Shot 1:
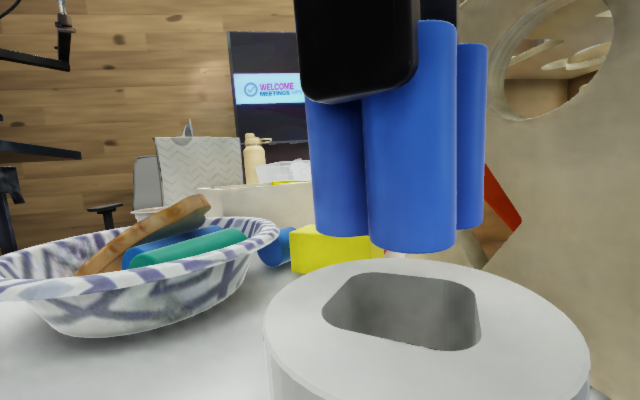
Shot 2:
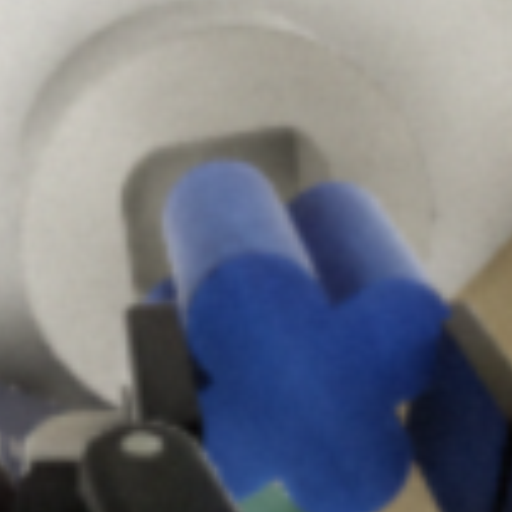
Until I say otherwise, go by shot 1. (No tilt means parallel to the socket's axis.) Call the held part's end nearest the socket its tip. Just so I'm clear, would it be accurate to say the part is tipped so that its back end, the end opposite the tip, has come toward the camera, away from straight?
Yes
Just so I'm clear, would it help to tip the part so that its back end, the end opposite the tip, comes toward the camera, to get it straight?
No
